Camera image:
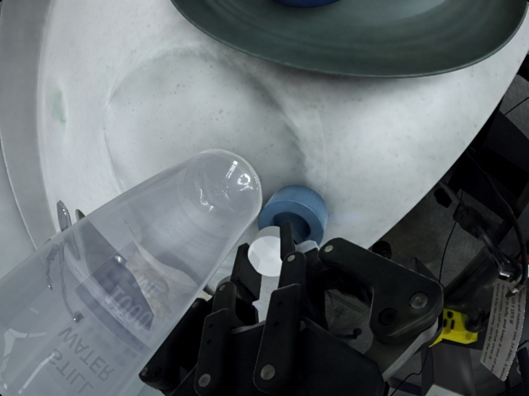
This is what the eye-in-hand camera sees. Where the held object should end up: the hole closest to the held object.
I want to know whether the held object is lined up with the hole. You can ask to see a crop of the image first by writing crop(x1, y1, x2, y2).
crop(220, 170, 340, 290)
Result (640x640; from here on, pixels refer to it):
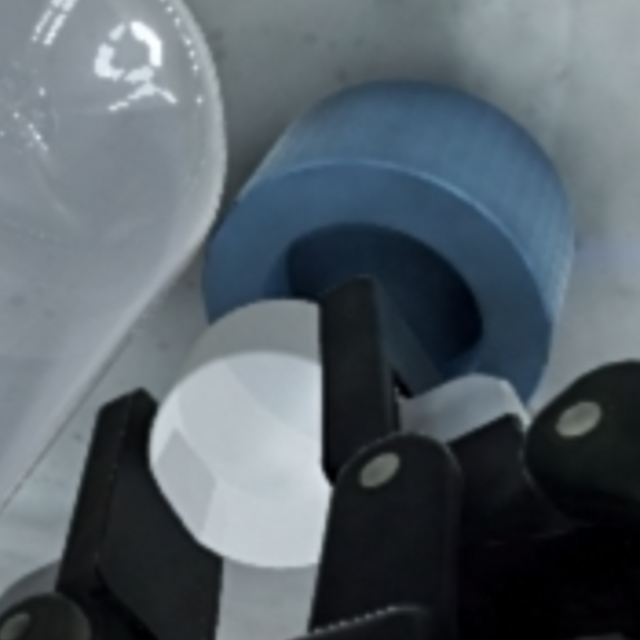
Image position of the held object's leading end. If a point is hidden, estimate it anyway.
(288, 405)
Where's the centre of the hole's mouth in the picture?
(369, 323)
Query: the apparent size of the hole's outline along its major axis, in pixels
230 px
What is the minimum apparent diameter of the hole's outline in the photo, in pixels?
182 px
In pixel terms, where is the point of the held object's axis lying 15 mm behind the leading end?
(272, 454)
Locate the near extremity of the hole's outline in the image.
(413, 236)
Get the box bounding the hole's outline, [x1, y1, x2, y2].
[260, 222, 482, 414]
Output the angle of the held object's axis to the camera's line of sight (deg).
25°
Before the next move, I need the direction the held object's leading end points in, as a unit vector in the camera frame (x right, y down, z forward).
[0.16, -0.20, 0.97]
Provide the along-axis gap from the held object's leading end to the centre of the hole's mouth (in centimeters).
0.94 cm
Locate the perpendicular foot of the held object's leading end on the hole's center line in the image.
(350, 364)
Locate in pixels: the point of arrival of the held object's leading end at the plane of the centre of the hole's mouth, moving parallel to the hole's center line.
(309, 363)
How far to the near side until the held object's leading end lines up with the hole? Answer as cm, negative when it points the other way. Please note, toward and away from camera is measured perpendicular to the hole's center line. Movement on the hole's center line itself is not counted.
1.09
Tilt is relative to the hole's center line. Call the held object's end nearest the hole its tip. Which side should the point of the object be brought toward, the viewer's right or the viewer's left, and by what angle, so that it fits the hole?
The viewer's right, 5°
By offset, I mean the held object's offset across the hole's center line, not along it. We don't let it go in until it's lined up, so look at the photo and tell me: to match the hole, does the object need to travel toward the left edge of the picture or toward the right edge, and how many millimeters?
Toward the right edge, 4.9 mm
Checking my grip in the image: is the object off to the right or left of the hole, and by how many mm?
Left, 4.9 mm
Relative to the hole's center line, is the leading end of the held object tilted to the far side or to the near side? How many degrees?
Far side, 18°
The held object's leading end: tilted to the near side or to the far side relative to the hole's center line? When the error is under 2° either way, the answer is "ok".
Far side
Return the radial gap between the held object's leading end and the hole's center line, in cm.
1.19 cm
